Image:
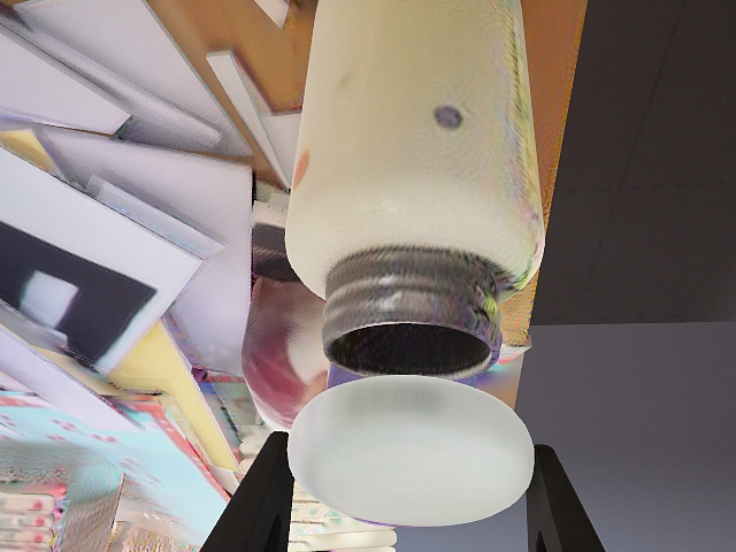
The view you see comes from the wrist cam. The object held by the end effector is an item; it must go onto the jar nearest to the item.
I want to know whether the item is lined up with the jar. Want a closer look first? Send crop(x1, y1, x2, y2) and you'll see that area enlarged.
crop(200, 122, 630, 552)
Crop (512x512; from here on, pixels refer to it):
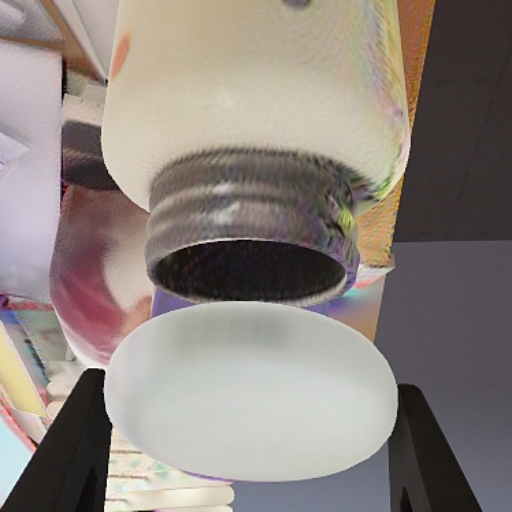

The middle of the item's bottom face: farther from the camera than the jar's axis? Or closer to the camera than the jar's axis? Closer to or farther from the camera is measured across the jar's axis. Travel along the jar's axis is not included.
Closer

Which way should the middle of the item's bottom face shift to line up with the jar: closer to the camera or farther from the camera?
Farther
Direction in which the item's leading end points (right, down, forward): [0.08, -0.76, 0.64]
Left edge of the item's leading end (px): x=125, y=353
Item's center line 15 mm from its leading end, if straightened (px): x=248, y=447
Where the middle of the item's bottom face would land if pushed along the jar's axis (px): x=252, y=236
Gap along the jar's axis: 24.6 mm

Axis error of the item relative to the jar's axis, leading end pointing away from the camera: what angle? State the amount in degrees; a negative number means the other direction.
12

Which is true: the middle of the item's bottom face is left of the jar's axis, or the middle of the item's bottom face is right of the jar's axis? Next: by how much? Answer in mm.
Right, 0.2 mm

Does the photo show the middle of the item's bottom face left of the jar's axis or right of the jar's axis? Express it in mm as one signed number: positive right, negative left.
0.2
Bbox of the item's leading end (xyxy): [124, 293, 378, 410]
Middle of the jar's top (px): x=250, y=277
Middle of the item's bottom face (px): x=249, y=360

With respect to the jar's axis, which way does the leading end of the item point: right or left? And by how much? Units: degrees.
Right, 1°
